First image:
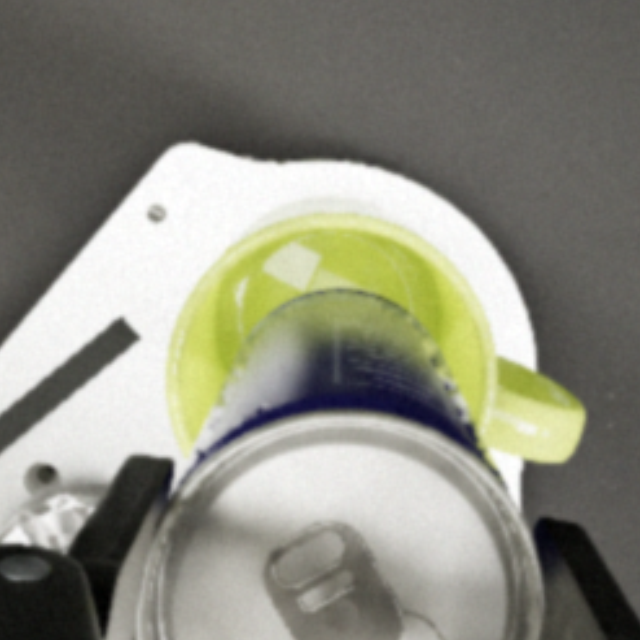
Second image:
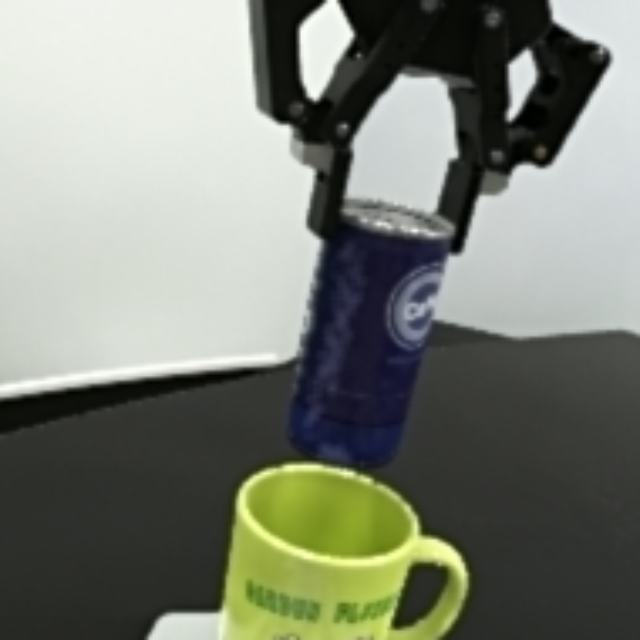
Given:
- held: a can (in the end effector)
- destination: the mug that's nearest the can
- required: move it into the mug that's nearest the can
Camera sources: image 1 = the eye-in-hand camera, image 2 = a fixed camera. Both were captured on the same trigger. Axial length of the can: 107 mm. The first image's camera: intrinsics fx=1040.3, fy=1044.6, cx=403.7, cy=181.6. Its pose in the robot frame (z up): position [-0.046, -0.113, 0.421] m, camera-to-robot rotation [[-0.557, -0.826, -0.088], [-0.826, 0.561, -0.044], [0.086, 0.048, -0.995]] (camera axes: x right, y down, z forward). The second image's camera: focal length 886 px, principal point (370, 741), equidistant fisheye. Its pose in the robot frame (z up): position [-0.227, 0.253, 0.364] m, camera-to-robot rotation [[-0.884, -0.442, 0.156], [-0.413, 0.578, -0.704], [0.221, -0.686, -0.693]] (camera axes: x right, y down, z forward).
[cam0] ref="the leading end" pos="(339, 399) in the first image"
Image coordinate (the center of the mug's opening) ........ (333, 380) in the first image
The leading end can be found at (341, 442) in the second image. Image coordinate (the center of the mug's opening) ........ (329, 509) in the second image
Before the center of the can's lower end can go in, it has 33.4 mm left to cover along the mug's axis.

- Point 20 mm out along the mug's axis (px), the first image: (335, 400)
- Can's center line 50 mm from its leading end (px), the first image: (340, 470)
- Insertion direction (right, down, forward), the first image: [-0.09, -0.05, 1.00]
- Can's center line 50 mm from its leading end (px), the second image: (364, 340)
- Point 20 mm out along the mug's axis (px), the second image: (338, 472)
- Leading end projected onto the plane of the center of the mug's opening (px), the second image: (327, 505)
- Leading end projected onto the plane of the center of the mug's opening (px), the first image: (336, 365)

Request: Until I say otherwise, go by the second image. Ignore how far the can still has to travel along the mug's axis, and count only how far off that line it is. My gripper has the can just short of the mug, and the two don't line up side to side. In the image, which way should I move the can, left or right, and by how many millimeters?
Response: Right, 1.7 mm

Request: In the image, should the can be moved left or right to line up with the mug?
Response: Right

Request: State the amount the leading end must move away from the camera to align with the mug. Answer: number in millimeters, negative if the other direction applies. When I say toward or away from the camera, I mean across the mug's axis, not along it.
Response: -3.5

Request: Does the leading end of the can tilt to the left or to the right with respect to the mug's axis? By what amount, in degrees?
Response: Right, 1°

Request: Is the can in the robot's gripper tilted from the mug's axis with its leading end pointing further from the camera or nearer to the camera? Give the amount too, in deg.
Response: Further, 1°

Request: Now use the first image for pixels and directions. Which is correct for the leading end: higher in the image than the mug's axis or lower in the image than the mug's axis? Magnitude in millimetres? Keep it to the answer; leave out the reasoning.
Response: Higher, 3.8 mm

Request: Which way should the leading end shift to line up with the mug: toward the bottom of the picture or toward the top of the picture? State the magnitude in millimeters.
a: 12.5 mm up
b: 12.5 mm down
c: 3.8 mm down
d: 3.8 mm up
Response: c
